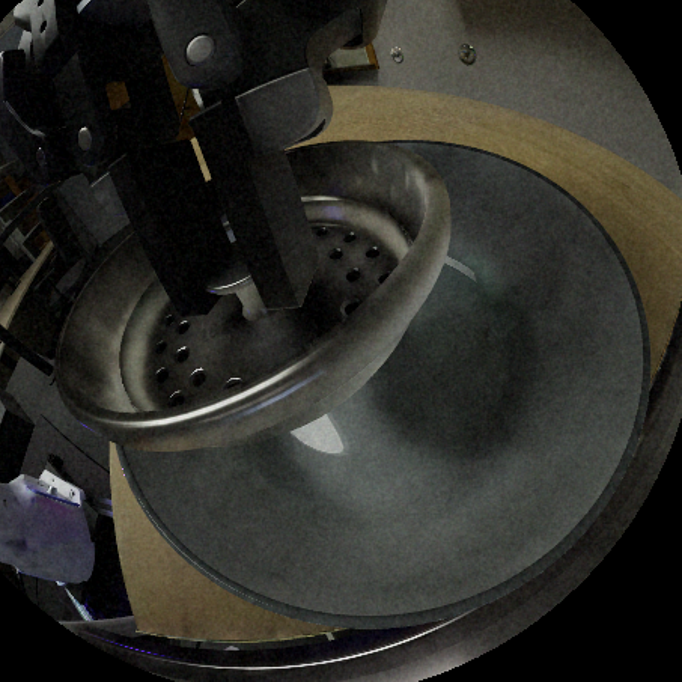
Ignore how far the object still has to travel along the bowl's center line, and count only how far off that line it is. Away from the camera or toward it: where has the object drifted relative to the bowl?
Toward it
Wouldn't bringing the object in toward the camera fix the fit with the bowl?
No
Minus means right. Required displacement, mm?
-27.0 mm
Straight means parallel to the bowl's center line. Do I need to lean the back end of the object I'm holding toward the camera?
Yes.
